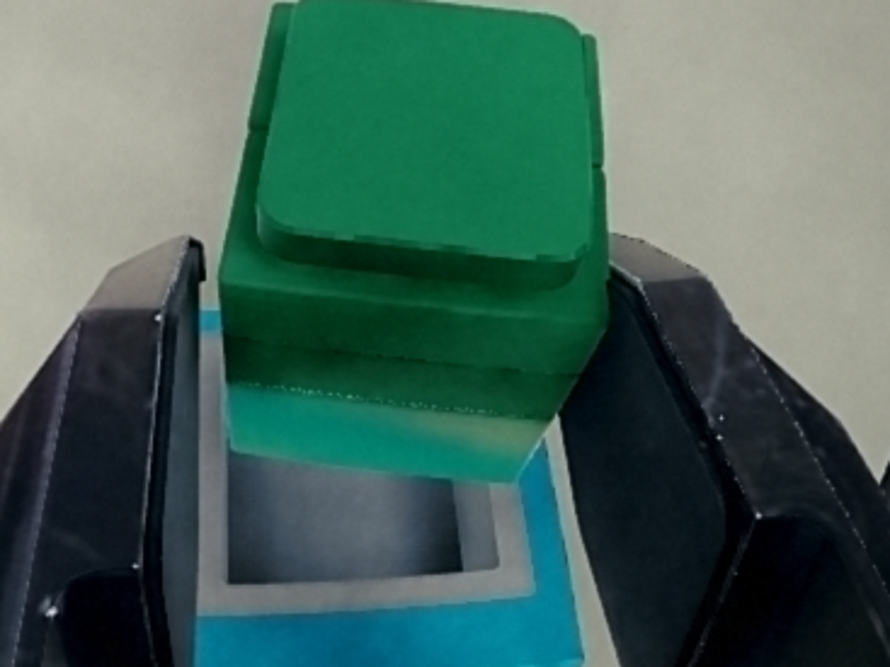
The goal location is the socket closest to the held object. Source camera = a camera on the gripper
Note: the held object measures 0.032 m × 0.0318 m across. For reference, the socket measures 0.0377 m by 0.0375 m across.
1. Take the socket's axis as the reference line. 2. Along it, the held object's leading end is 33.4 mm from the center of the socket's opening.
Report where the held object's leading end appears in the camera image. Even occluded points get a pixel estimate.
(388, 344)

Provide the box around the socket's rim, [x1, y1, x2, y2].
[220, 343, 501, 585]

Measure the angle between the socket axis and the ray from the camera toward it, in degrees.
27

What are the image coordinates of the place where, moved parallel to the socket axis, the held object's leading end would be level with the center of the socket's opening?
(367, 470)

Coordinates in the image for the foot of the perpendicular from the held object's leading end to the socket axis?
(371, 330)

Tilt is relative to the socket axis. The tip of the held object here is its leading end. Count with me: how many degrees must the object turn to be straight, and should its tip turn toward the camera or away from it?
7 degrees, toward the camera.

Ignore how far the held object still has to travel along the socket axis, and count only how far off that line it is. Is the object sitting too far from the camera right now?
No

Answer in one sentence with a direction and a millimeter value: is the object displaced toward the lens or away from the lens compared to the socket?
It is displaced 1.5 mm toward the lens.

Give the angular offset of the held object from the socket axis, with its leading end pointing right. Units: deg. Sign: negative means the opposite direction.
-1

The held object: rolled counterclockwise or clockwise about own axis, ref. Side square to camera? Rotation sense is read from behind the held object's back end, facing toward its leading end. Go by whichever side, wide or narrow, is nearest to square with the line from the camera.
counterclockwise

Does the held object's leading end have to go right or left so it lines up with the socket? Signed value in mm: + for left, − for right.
2.2

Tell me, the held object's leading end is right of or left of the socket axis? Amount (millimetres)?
2.2 mm right

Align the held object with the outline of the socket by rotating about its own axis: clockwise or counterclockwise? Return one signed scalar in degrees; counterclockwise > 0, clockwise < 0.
11

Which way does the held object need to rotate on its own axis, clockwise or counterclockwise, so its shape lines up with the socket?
counterclockwise
